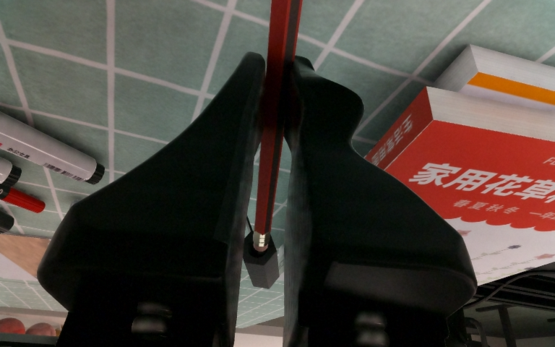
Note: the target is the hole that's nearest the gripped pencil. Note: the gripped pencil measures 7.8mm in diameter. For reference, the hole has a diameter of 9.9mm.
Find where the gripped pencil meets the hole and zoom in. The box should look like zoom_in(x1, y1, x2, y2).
zoom_in(210, 180, 310, 280)
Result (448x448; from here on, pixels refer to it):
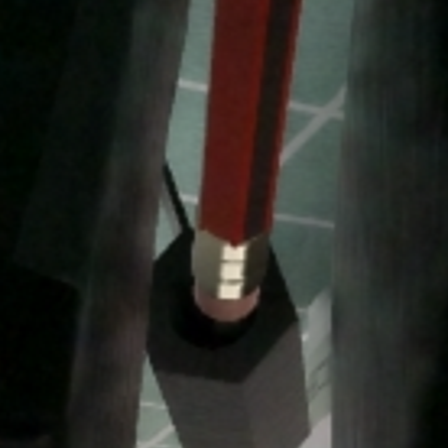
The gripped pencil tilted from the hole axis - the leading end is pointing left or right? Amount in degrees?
left, 9 degrees
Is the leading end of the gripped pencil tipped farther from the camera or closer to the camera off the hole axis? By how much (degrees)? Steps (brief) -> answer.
Leading end at [225, 296]
30 mm back along its center line: [241, 141]
If it were straight, that would be at [202, 188]
The difference has a component of 39.8 px farther from the camera
At about 10.12 px/mm, that's 39.8 / 10.12 = 3.9 mm
Its back end leans asin(3.9 / 30) = 7° that way, so its leading end points closer to the camera
Final answer: closer, 7 degrees
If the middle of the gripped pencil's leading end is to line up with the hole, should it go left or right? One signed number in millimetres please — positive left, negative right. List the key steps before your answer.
Leading end at [225, 296], hole at [212, 303]
Gap along the axis ≈ 2.4 mm
Pushed straight in, it lands at [227, 303]
Its miss has a component of 14.5 px right
Scale that way ≈ 9.35 px/mm
Offset = 14.5 / 9.35 = 1.6 mm
Final answer: 1.6
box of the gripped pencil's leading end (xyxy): [193, 267, 257, 325]
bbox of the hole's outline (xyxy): [166, 258, 258, 349]
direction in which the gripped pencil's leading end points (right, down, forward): [-0.09, 0.63, 0.77]
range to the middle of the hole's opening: 18.2 cm
